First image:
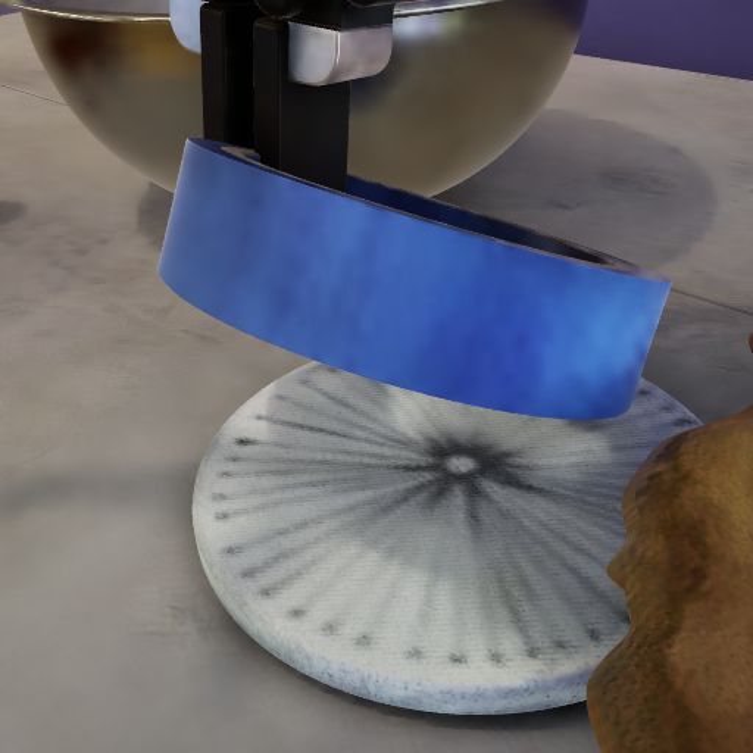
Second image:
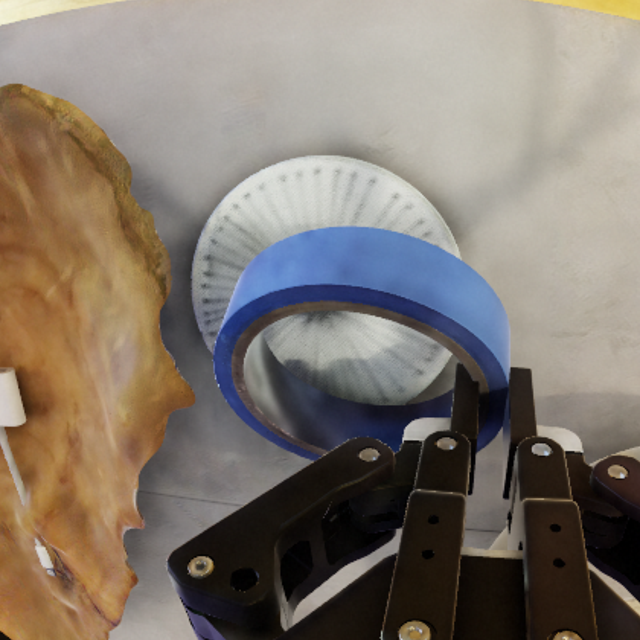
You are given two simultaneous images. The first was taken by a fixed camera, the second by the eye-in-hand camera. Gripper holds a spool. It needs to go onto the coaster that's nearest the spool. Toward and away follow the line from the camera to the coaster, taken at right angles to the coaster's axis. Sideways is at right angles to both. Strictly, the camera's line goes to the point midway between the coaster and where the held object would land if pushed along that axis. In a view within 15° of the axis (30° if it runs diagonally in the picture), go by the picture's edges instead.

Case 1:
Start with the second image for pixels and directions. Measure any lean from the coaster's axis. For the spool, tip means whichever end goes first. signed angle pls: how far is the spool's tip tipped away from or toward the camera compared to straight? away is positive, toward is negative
-24°
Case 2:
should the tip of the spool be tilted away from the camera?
yes
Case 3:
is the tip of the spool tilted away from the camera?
no
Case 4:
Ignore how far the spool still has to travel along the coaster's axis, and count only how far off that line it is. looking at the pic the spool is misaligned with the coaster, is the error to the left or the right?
to the right
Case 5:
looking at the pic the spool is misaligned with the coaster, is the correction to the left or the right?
to the left
